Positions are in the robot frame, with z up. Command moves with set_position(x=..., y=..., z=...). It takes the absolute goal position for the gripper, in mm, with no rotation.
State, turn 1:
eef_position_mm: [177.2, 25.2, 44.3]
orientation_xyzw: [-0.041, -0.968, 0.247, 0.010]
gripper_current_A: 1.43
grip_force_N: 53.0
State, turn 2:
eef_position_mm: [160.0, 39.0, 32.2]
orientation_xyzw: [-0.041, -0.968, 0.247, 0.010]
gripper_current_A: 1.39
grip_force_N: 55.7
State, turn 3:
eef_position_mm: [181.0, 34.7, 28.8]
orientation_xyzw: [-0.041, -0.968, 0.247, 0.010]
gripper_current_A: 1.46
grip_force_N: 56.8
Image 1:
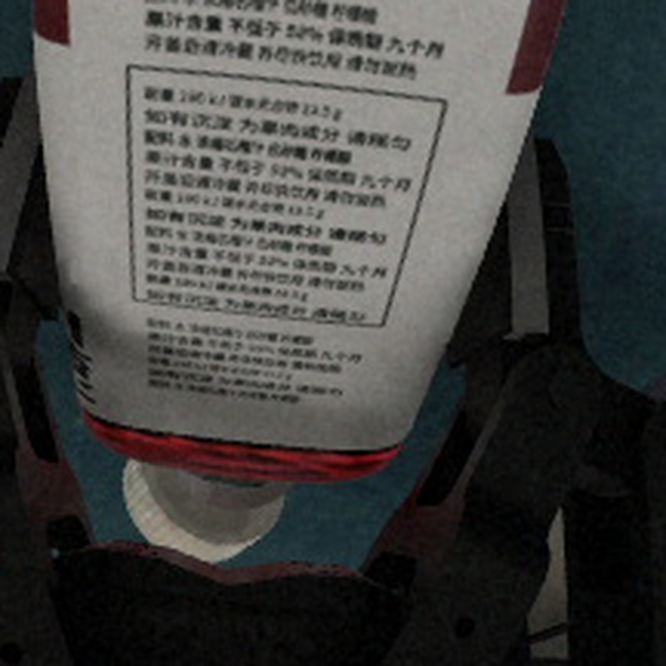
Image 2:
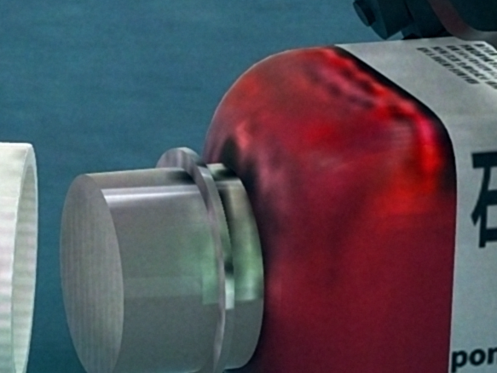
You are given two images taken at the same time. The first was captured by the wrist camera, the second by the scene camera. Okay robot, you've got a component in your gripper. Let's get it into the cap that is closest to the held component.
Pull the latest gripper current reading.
1.46 A
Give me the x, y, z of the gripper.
[181.0, 34.7, 28.8]
